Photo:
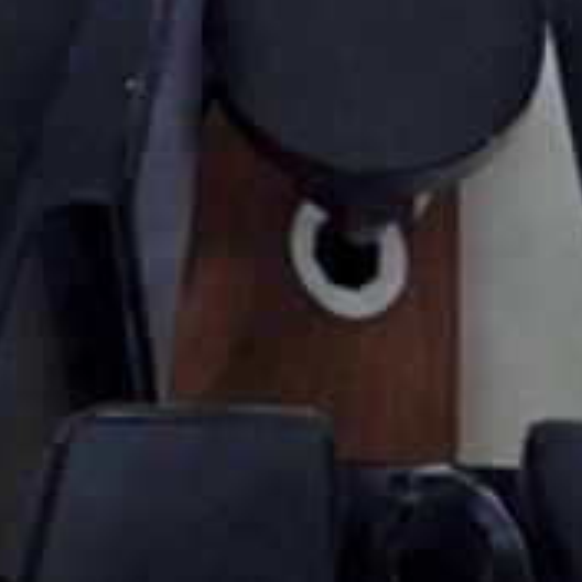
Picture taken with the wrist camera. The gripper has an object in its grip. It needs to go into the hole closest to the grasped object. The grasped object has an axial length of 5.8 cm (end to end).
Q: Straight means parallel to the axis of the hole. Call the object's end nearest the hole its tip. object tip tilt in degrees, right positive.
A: 19

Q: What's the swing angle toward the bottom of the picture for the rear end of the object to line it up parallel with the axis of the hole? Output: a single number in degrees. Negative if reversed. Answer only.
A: 2

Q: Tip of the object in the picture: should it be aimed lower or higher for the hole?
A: higher

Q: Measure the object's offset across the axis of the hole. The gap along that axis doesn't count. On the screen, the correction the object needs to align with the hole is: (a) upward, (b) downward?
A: (b) downward

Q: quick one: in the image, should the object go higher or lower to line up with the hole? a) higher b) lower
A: b
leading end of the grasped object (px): [360, 221]
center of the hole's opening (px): [349, 248]
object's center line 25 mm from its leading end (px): [364, 145]
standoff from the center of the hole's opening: 6.8 mm
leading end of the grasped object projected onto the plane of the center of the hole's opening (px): [346, 236]
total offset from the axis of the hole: 1.8 mm
